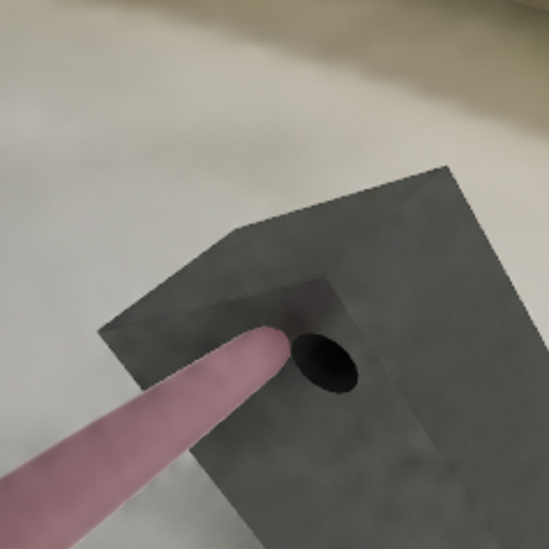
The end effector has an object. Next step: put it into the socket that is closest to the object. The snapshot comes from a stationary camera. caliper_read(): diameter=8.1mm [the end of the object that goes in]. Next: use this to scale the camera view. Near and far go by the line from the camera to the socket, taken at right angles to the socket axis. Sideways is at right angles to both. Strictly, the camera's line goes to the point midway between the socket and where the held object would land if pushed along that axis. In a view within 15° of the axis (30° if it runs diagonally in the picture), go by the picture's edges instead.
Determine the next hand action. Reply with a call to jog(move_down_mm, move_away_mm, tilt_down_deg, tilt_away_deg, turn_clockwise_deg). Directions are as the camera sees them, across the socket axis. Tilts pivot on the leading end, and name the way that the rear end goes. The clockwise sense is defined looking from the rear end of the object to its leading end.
jog(5.5, -0.1, 7, -8, 0)
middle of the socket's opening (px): (324, 363)
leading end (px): (281, 338)
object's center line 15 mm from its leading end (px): (166, 420)
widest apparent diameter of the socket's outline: 76 px
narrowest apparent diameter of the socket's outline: 46 px
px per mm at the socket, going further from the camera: 5.4
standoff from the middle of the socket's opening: 1.2 mm
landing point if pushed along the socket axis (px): (288, 331)
